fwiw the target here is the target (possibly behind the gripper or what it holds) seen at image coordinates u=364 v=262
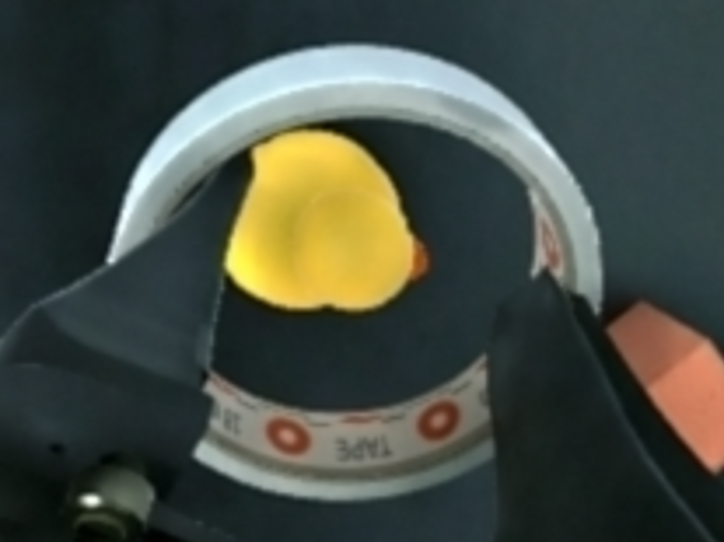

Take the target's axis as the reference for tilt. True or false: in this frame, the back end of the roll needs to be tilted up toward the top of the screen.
True

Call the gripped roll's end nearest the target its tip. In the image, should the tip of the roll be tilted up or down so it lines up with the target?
down

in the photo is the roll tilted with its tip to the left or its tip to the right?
right

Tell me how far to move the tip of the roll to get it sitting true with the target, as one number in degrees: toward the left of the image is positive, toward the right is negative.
5°

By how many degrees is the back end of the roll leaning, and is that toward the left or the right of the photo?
5°, toward the left.

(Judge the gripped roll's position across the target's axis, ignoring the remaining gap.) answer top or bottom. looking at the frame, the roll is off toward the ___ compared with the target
top

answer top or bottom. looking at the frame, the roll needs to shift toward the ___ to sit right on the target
bottom

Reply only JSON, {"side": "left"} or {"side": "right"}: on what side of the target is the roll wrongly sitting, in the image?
{"side": "left"}

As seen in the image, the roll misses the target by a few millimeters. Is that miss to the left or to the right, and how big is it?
To the left, 7.3 mm
